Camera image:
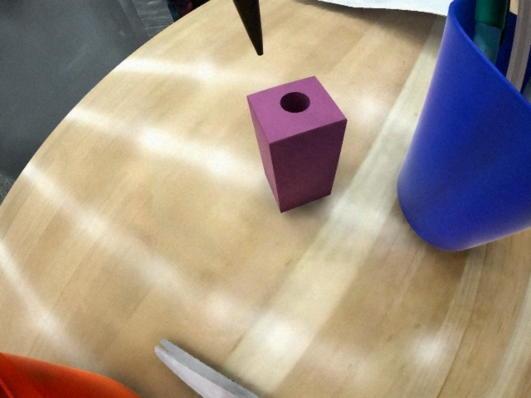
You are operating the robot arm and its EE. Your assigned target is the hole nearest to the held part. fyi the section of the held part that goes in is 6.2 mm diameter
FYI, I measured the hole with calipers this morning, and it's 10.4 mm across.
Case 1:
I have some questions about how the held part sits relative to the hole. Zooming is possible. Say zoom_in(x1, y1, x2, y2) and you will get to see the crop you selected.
zoom_in(140, 0, 370, 230)
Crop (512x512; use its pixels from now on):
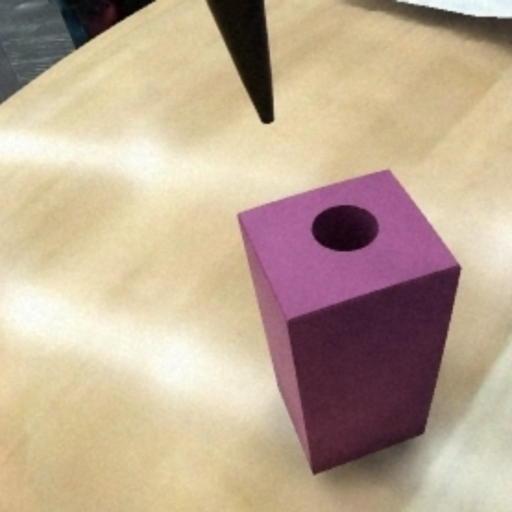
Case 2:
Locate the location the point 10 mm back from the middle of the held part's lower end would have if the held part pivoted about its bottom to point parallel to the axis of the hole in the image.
(255, 46)
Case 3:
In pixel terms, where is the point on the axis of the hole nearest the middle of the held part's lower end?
(337, 86)
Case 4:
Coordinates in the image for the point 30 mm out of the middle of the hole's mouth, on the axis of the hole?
(335, 56)
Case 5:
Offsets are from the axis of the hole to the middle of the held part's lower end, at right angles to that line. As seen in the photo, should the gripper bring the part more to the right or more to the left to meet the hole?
It should bring it more to the right.
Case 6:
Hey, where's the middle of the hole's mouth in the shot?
(345, 227)
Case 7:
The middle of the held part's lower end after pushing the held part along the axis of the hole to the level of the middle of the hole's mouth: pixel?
(290, 261)
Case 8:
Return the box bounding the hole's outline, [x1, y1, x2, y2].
[311, 205, 378, 251]
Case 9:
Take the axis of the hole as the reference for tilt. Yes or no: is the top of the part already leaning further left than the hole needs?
yes
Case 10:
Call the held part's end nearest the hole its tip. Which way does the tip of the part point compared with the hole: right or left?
Right
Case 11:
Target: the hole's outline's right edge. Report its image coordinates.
(378, 225)
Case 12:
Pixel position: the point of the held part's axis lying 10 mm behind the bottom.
(249, 52)
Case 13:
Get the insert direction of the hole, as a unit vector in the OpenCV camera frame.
[0.12, 0.41, 0.90]
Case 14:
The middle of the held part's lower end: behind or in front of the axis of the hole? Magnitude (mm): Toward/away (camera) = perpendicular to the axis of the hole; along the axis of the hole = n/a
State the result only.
6 mm in front
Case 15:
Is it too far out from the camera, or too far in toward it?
Too far in toward the camera, 6 mm.
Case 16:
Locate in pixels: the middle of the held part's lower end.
(267, 119)
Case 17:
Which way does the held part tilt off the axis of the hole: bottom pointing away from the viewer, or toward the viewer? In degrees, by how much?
6 deg away
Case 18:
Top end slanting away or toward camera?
toward
